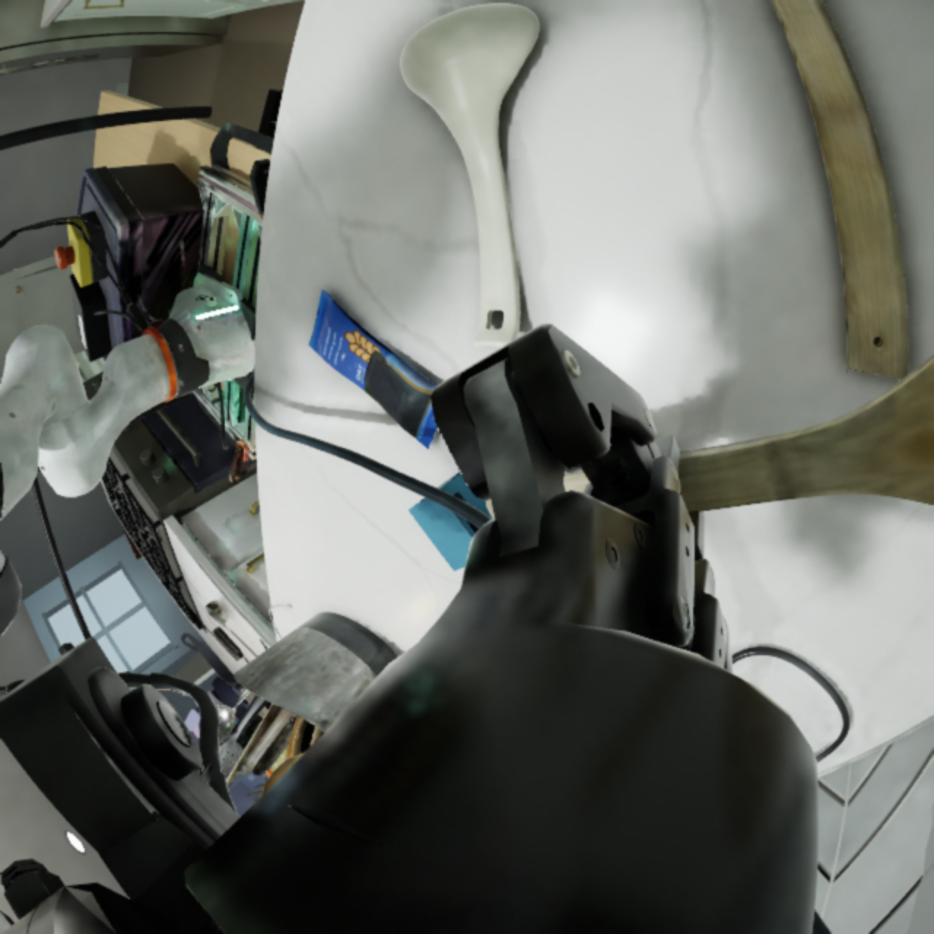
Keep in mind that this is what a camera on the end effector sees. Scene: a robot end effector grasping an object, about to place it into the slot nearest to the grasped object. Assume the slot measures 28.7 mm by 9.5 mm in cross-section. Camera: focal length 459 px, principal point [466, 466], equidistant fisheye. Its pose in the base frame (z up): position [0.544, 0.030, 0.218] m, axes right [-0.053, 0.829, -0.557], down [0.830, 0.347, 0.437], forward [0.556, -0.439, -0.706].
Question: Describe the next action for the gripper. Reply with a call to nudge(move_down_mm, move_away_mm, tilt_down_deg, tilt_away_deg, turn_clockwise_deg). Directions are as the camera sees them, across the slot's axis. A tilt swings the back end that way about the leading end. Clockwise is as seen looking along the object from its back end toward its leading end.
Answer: nudge(-4.2, 3.1, -13, 12, -3)

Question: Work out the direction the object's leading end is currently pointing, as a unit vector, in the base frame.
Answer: [0.60, -0.76, -0.24]

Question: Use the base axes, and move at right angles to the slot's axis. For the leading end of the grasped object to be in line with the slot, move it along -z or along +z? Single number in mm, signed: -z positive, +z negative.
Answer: 4

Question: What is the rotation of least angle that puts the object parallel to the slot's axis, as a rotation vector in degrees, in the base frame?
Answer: [-9, -11, 10]
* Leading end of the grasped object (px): [492, 508]
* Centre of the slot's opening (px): [467, 513]
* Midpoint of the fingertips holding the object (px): [663, 483]
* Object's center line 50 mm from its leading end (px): [552, 501]
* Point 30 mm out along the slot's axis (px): [498, 496]
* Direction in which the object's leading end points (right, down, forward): [-0.53, 0.13, 0.84]
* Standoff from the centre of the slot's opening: 24 mm
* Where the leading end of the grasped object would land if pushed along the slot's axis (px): [467, 521]
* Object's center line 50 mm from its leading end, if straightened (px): [555, 474]
